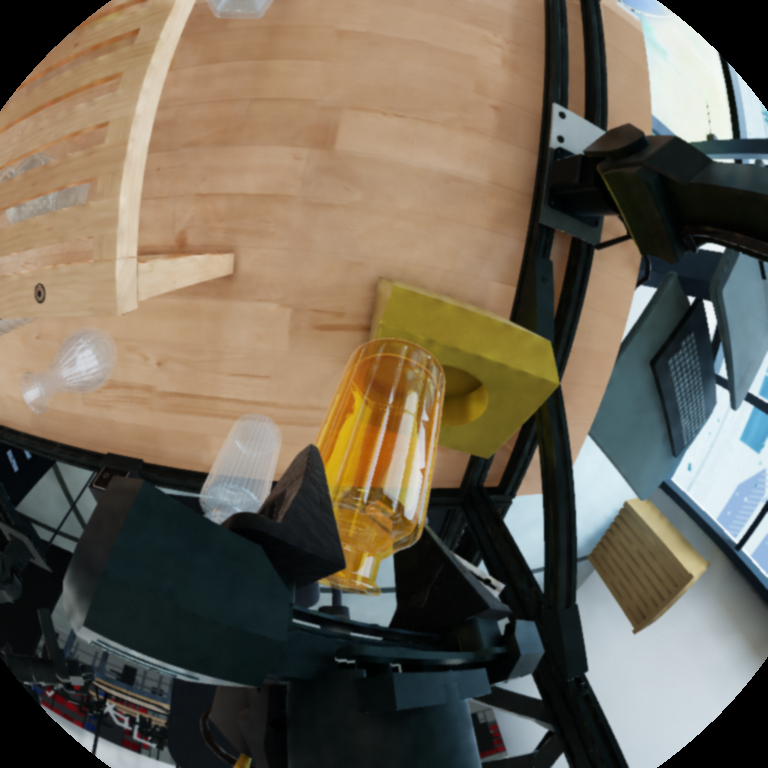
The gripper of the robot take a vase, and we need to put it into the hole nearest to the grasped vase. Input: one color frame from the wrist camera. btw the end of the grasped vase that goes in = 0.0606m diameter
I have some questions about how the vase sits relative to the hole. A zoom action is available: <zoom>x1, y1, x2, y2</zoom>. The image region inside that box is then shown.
<zoom>220, 190, 610, 580</zoom>
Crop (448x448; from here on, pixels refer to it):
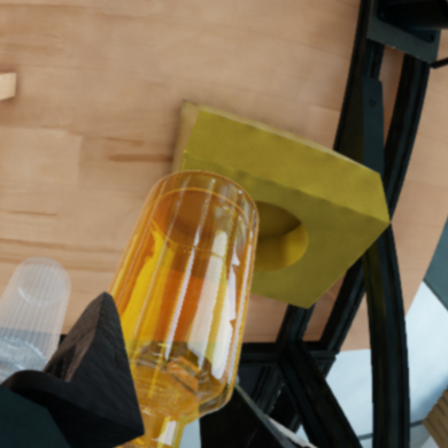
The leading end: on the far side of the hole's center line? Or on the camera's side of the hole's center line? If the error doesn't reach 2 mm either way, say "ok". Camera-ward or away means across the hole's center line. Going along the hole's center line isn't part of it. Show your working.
Leading end at [202, 211], hole at [253, 239]
Gap along the axis ≈ 0.8 mm
Pushed straight in, it lands at [203, 210]
Its miss has a component of 19.5 px towards the camera
Scale that way ≈ 1.21 px/mm
Offset = 19.5 / 1.21 = 16.1 mm
Answer: camera's side
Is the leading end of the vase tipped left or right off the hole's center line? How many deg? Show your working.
Leading end at [202, 211]
50 mm back along its center line: [181, 290]
If it were straight, that would be at [181, 290]
The difference has a component of 0.1 px left
At about 2.22 px/mm, that's 0.1 / 2.22 = 0.0 mm
Its tail end leans asin(0.0 / 50) = 0° that way
Answer: 0°
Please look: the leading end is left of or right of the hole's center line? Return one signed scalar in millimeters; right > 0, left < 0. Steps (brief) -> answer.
Leading end at [202, 211], hole at [253, 239]
Gap along the axis ≈ 0.8 mm
Pushed straight in, it lands at [203, 210]
Its miss has a component of 55.1 px left
Scale that way ≈ 1.83 px/mm
Offset = 55.1 / 1.83 = 30.1 mm
Answer: -30.1
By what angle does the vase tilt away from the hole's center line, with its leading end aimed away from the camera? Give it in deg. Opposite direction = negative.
+1
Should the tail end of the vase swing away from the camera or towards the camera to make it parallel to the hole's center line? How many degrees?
1° away
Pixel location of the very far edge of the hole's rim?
[244, 270]
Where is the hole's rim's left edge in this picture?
[200, 229]
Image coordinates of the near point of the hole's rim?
[264, 201]
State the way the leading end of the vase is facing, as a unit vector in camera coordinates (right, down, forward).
[0.22, -0.73, 0.65]
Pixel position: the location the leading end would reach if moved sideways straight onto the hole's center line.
[253, 241]
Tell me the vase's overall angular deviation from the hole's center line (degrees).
1
